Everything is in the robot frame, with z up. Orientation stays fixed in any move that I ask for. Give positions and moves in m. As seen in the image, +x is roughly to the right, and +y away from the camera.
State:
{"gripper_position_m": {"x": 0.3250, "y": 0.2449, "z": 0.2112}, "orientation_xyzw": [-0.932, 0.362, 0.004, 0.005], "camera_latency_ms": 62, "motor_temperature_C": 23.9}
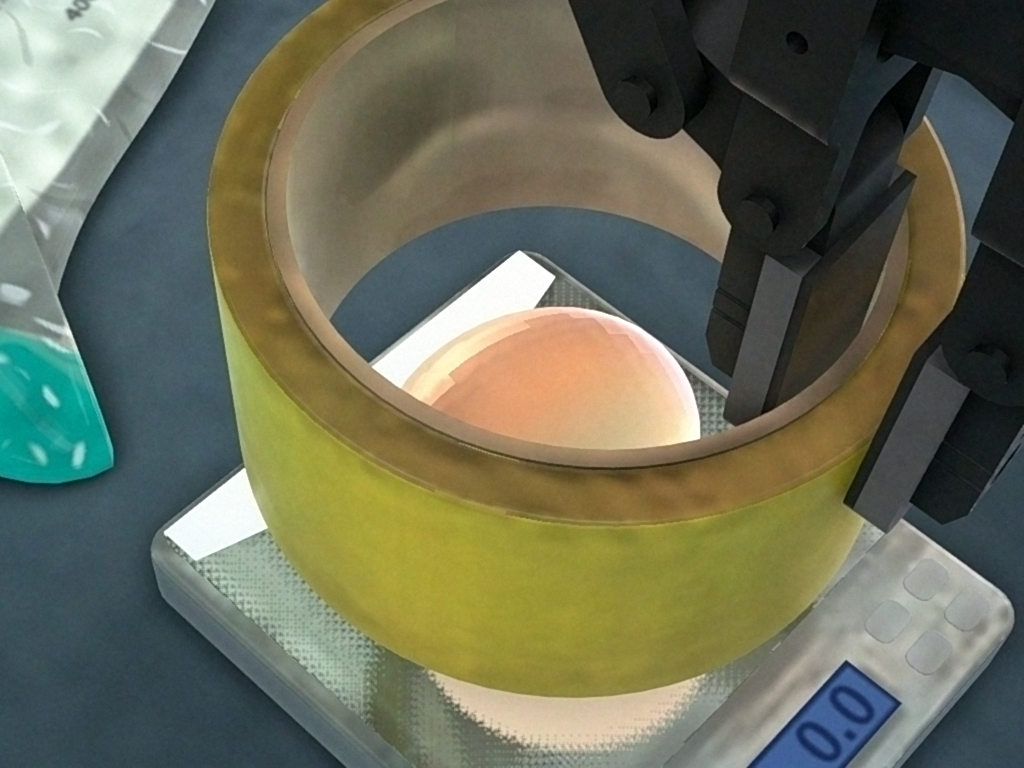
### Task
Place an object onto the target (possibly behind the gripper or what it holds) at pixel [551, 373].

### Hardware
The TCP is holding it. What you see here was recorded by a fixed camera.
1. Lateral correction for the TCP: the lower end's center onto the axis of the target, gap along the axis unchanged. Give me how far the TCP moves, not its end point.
{"x": -0.0009, "y": 0.0063, "z": 0.0000}
